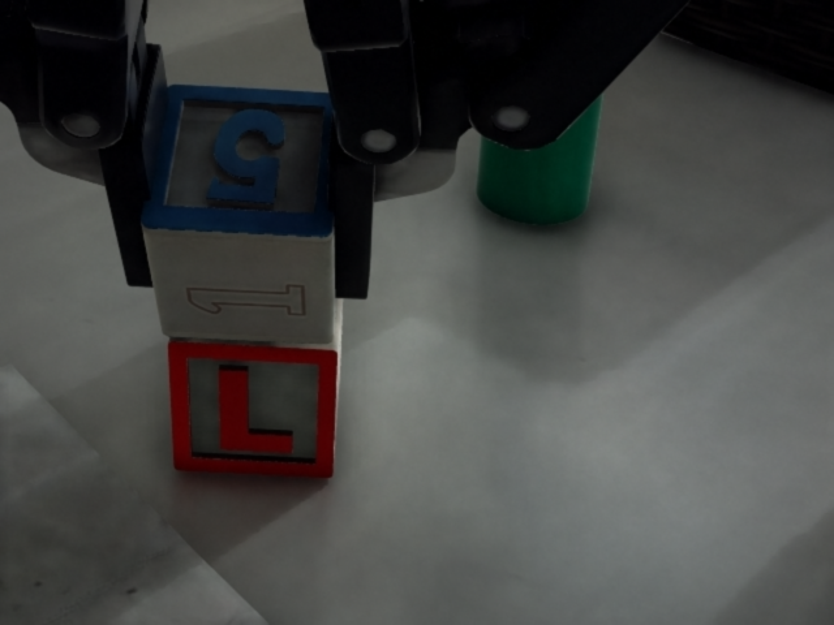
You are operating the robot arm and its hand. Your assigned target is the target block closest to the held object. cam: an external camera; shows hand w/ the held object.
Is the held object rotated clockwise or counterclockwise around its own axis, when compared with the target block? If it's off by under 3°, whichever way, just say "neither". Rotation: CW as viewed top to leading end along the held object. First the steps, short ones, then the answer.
Across its leading end, its midline runs from [171, 265] to [338, 274]
Matched to the target block, that would run from [171, 266] to [339, 273]
So it's rolled about 1° clockwise
Final answer: neither

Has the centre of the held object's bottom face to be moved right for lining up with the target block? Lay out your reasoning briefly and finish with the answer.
Leading end at [255, 269], target block at [260, 297]
Gap along the axis ≈ 8.0 mm
Pushed straight on, it lands at [255, 307]
Its miss has a component of 5.2 px left
Scale that way ≈ 5.6 px/mm
Offset = 5.2 / 5.6 = 0.9 mm
Final answer: Yes

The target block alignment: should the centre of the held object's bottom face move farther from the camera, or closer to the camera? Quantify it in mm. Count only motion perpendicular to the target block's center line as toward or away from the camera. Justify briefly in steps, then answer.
Leading end at [255, 269], target block at [260, 297]
Gap along the axis ≈ 8.0 mm
Pushed straight on, it lands at [255, 307]
Its miss has a component of 10.1 px closer to the camera
Scale that way ≈ 3.11 px/mm
Offset = 10.1 / 3.11 = 3.2 mm
Final answer: Farther, 3.2 mm

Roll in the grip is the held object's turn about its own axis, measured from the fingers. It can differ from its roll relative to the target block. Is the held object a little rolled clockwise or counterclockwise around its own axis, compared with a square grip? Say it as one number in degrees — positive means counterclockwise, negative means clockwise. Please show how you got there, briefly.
Across its leading end, its midline runs from [171, 265] to [338, 274]
Square in the fingers, that would run from [171, 265] to [338, 274]
So it's rolled about 0°
Final answer: 0

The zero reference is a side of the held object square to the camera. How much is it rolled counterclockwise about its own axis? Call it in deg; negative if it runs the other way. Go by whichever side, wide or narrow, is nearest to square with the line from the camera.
-9

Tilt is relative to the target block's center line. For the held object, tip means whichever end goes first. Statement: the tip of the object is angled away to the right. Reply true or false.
true

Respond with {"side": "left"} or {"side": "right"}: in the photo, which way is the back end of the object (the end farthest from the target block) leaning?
{"side": "left"}

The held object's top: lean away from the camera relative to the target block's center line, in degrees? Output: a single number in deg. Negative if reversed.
-21
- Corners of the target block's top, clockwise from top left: [190, 249], [345, 257], [338, 350], [166, 341]
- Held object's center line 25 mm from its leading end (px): [248, 177]
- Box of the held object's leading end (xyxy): [160, 199, 344, 345]
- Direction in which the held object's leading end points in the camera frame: [-0.05, 0.56, 0.82]
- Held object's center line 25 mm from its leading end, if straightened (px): [255, 142]
